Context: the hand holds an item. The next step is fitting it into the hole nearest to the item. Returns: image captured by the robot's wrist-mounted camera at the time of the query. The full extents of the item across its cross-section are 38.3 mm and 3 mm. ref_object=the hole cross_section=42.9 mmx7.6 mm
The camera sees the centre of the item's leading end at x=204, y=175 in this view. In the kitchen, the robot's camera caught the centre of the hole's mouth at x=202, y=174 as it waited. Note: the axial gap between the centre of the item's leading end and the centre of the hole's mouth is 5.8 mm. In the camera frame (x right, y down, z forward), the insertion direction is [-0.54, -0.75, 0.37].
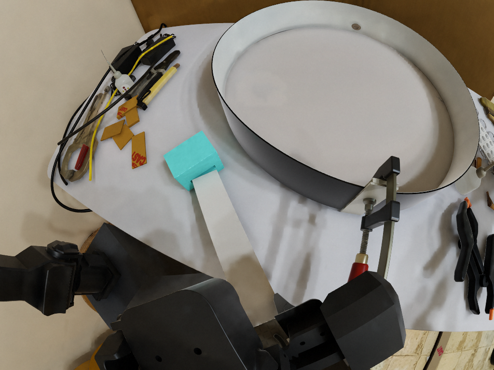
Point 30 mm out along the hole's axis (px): x=212, y=189
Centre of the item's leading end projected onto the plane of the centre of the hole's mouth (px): x=202, y=172
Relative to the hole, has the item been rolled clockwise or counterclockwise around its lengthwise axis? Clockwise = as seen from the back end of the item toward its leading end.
Clockwise
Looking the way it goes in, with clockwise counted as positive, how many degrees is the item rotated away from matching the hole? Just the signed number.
+7
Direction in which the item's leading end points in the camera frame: [-0.38, -0.68, 0.62]
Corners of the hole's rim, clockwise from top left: x=189, y=181, x=214, y=165, x=215, y=167, x=191, y=183
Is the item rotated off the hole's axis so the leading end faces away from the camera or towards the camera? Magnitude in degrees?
16 degrees away
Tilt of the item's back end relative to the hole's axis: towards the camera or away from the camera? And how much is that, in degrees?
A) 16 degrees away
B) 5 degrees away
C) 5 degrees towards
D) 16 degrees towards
D
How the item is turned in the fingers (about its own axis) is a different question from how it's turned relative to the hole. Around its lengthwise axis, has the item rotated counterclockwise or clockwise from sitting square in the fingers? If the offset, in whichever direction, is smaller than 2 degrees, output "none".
Clockwise
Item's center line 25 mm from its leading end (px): x=208, y=187
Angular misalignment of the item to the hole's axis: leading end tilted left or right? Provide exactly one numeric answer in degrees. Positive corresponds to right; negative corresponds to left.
8
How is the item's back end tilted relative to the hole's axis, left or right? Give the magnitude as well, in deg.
8 degrees left
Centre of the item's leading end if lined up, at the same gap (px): x=204, y=177
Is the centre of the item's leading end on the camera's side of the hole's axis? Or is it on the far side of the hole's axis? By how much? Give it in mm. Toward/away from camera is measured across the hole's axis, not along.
Hard to tell from this view: somewhere between 10.0 mm to the camera's side and 3.0 mm to the far side. I'd look again from closer, or from another side.
